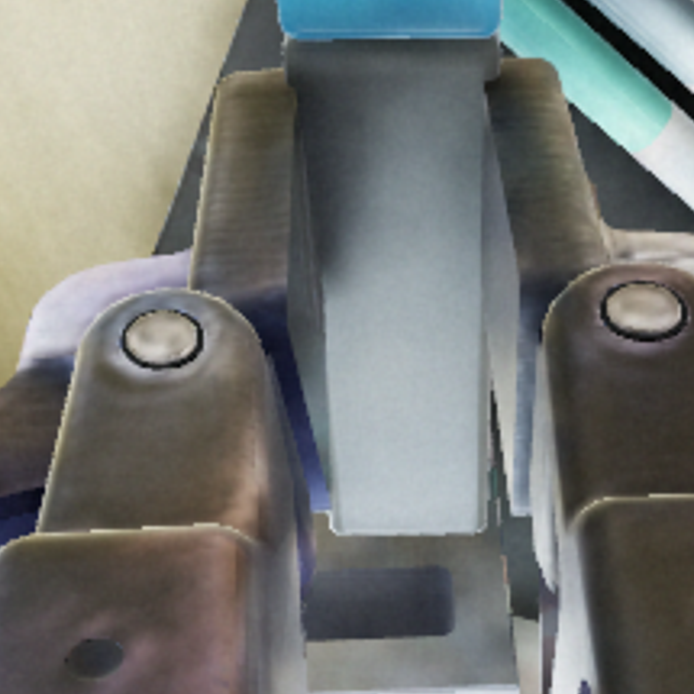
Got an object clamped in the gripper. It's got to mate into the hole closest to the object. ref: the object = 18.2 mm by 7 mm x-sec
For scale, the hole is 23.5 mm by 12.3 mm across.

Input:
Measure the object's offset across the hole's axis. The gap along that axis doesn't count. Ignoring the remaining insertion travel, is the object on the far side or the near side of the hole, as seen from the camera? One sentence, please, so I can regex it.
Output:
It is on the far side.
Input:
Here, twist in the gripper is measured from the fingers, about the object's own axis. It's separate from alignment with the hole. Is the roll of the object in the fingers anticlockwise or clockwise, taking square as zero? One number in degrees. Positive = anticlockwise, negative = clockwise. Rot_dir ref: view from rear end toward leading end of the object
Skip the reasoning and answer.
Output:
-2
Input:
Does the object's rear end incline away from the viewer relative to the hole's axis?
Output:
No
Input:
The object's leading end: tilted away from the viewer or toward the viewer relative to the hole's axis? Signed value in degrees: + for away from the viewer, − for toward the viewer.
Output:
+7
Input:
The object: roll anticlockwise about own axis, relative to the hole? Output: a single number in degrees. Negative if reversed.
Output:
-1
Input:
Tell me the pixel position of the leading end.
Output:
(408, 517)
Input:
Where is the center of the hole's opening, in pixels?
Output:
(358, 603)
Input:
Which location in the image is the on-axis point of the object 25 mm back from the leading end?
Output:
(402, 353)
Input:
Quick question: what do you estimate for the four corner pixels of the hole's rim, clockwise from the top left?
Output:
(264, 572), (452, 565), (457, 635), (258, 643)
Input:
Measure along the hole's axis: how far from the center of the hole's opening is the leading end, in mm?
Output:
11.9 mm
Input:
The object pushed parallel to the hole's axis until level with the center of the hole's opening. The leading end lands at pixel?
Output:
(411, 590)
